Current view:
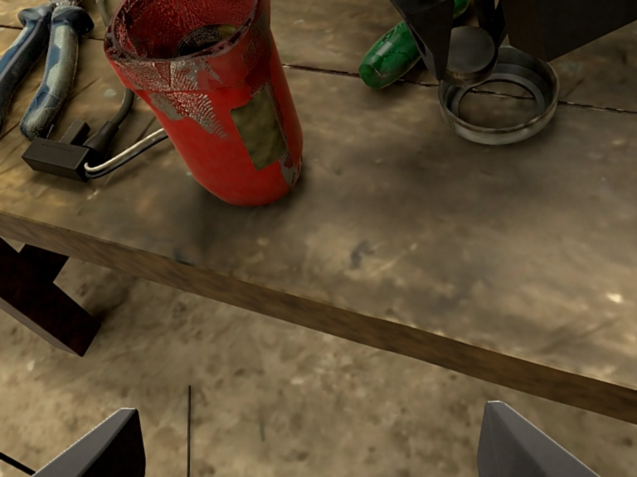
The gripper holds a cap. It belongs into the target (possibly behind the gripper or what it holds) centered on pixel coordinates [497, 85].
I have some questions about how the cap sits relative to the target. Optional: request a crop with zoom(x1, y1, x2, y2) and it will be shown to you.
zoom(327, 0, 637, 310)
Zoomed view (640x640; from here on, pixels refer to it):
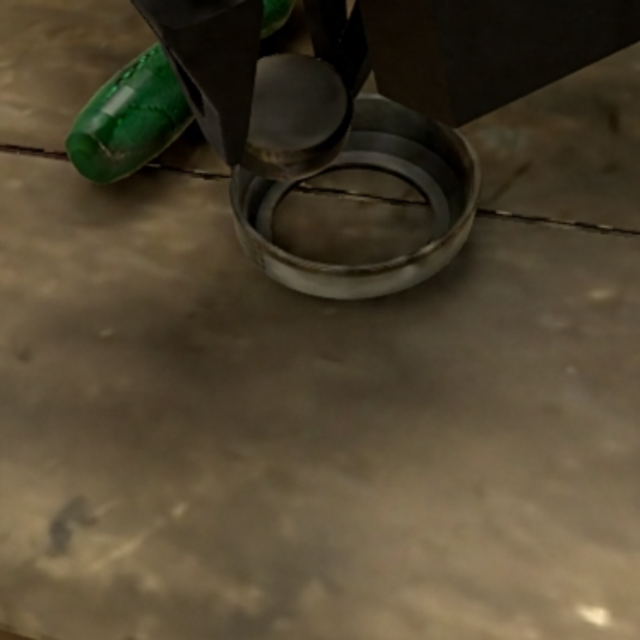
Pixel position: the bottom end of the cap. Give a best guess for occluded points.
[285, 128]
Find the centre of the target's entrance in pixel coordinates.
[353, 177]
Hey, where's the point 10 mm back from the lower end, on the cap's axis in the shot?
[287, 104]
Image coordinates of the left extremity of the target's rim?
[236, 182]
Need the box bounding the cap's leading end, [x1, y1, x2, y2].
[222, 76, 349, 182]
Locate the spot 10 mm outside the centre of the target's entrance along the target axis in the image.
[354, 148]
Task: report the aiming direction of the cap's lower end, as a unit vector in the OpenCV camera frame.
[0.15, 0.33, 0.93]
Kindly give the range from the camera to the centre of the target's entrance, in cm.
36.2 cm
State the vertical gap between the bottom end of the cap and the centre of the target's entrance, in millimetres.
12.8
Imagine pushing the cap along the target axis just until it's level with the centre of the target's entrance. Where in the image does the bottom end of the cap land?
[285, 165]
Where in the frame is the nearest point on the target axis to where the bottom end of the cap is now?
[354, 139]
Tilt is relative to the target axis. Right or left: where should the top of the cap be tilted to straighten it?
left
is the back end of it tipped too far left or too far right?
right
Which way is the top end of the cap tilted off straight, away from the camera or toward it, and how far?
Toward the camera, 13 degrees
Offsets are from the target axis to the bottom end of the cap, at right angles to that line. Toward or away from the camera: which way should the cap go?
Toward the camera
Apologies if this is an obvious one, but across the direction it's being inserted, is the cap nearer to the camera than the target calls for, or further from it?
further
